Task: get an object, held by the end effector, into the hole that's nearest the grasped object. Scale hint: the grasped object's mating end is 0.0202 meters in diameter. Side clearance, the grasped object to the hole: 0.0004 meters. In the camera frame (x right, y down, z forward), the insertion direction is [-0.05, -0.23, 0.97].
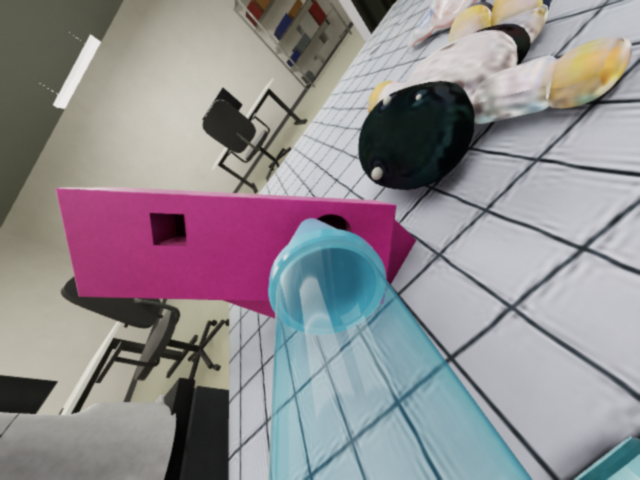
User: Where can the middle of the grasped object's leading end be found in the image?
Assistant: (310, 229)
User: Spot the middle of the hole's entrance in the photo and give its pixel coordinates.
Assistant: (330, 236)
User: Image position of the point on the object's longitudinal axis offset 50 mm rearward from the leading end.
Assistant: (332, 301)
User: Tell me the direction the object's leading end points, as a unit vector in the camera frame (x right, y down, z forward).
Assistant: [-0.15, -0.41, 0.90]
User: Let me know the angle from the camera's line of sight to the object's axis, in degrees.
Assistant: 23°
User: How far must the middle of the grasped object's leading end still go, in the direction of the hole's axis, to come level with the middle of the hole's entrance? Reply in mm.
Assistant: Hard to tell from nearly end-on: about 0 to 9 mm. A look from the side would settle it.
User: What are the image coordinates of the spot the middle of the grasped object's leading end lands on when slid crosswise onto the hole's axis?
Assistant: (331, 237)
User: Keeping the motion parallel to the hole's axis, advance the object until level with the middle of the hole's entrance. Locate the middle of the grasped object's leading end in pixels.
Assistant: (310, 228)
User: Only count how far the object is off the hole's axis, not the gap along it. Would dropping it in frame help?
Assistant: Yes
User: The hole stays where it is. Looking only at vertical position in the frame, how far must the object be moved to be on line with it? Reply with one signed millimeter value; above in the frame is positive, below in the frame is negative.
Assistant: -3.7 mm
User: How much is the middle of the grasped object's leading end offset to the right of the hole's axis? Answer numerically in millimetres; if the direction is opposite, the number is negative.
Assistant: -9.3
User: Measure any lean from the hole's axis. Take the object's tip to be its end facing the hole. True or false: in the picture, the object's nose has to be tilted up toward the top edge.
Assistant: False
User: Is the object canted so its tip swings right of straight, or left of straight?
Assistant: Left
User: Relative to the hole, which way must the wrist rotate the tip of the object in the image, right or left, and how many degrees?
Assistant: Right, 6 degrees
